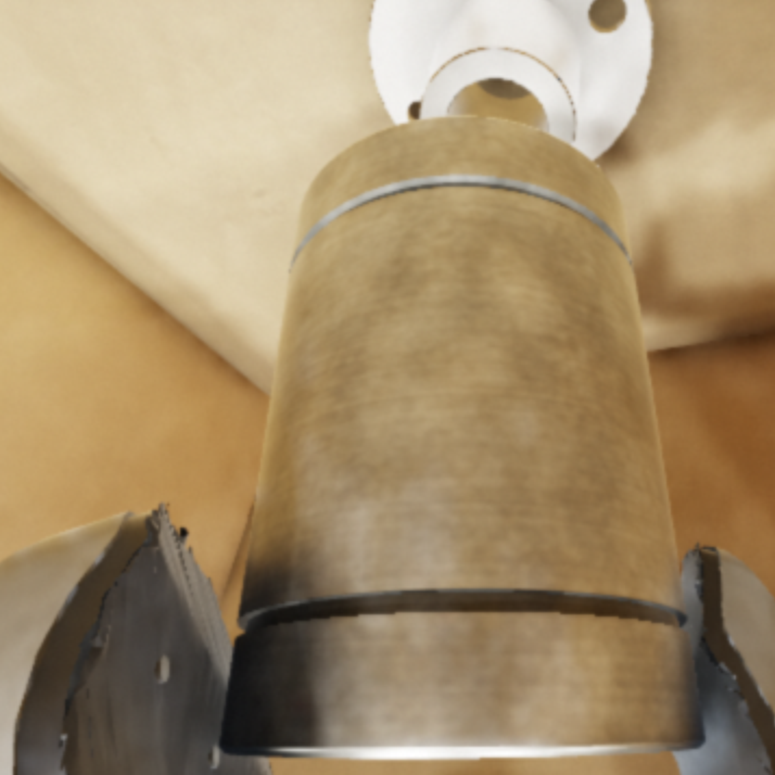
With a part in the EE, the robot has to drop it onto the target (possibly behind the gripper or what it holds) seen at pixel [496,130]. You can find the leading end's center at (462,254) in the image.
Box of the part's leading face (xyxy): [296, 112, 626, 342]
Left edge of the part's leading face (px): (298,240)
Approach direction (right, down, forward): [0.12, -0.84, 0.52]
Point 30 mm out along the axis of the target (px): (476,245)
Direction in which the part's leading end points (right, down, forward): [-0.01, -0.90, 0.43]
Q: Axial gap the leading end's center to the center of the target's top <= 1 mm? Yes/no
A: No
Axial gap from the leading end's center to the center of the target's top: 29.0 mm
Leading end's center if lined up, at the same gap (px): (476,240)
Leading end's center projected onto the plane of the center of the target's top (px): (483,144)
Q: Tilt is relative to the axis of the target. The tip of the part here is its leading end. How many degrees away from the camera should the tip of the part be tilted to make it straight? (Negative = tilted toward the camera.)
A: 5.0°
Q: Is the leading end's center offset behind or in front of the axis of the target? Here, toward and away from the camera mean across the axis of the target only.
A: Behind
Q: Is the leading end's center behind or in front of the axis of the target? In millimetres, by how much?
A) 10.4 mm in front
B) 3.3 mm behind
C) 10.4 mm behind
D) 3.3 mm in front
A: B
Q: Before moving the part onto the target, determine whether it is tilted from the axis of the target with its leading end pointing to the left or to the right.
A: Left
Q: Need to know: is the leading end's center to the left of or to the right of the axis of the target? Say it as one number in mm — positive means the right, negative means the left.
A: -1.9
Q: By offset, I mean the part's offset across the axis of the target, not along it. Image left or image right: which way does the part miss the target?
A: Image left
